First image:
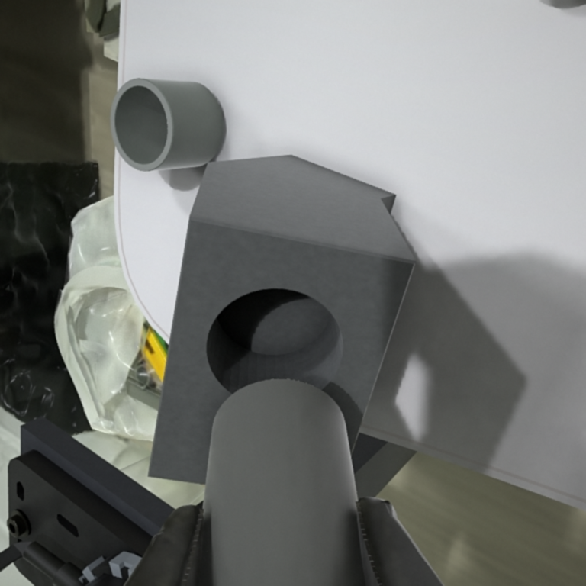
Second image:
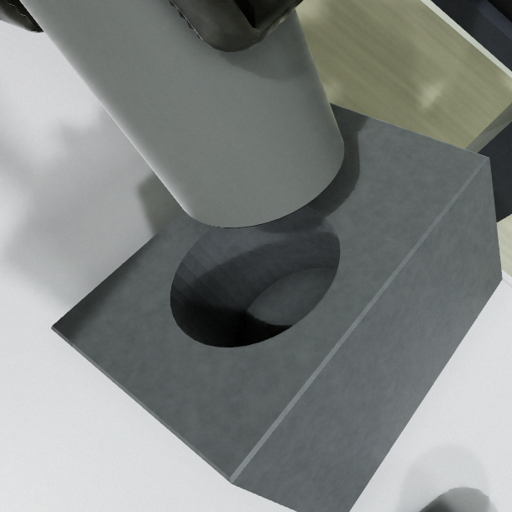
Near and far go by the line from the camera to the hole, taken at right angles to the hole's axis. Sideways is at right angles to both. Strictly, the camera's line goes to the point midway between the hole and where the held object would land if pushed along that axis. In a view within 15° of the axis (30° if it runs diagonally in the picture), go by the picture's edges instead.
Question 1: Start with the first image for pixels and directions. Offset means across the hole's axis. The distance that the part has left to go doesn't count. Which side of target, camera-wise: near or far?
Far.

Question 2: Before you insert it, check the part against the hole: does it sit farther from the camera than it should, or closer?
Farther

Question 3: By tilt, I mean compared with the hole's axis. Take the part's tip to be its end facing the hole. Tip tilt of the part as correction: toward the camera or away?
As correction, the tip should be tilted 3° away from the camera.

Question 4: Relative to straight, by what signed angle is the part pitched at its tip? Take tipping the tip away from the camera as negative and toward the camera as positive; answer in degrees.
+3°
